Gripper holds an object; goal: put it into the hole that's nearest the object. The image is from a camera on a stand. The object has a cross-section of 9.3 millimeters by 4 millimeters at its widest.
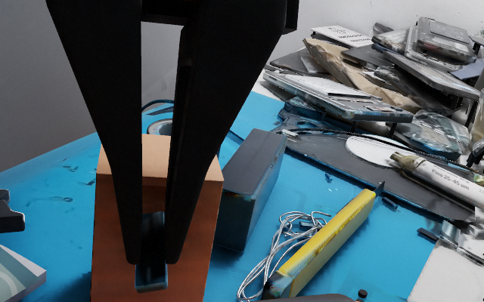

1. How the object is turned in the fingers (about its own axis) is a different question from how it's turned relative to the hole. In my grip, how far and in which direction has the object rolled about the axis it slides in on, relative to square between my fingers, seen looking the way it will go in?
13° counterclockwise
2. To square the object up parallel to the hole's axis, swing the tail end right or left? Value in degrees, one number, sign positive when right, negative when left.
1
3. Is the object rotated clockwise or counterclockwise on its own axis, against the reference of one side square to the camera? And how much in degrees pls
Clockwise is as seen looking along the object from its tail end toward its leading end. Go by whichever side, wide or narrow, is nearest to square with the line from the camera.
counterclockwise, 10°
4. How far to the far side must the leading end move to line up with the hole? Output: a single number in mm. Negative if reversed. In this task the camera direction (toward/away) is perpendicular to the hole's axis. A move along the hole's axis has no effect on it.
-1.7
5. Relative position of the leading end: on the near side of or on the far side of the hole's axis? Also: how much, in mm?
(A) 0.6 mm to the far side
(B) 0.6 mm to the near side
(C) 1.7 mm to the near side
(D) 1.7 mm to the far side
D
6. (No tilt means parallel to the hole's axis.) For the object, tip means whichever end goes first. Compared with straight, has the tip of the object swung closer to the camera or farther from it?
closer
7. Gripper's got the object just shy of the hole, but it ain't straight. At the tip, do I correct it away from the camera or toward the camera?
Away
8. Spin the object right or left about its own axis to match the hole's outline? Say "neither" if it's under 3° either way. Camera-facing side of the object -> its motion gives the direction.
right
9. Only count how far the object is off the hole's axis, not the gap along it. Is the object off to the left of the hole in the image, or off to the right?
It's off to the left.
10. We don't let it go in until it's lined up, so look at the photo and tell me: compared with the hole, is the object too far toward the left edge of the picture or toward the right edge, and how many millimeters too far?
Toward the left edge, 1.8 mm
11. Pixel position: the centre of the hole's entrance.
(156, 195)
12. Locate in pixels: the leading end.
(151, 215)
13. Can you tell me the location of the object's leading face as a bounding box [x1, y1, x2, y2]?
[136, 209, 166, 221]
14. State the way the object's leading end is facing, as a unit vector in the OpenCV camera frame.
[-0.14, -0.62, 0.77]
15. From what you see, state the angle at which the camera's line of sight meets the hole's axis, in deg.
31°
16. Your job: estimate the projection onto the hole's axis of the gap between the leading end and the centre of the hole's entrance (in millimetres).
10.3 mm
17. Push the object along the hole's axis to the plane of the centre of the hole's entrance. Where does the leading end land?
(151, 199)
